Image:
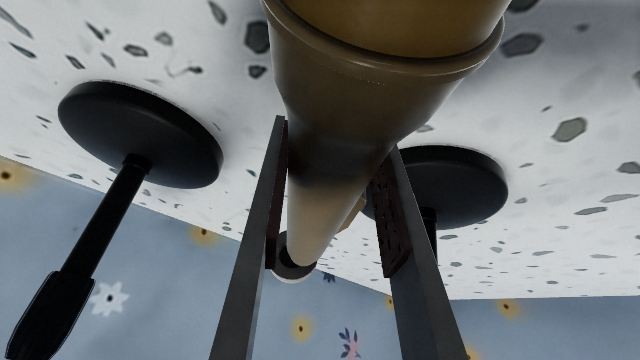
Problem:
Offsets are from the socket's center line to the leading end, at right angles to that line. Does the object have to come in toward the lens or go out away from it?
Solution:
out
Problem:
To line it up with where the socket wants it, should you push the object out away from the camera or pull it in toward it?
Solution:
Push out
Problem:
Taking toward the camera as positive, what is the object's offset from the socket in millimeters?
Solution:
3 mm
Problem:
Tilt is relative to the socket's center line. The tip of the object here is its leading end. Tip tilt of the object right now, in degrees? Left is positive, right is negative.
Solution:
+3.5°
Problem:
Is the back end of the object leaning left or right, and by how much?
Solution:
Right, 3.5°
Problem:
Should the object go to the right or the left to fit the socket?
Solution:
It should go to the left.
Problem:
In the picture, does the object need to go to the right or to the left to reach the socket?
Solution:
It needs to go to the left.
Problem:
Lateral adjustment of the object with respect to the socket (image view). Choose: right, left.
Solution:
Left
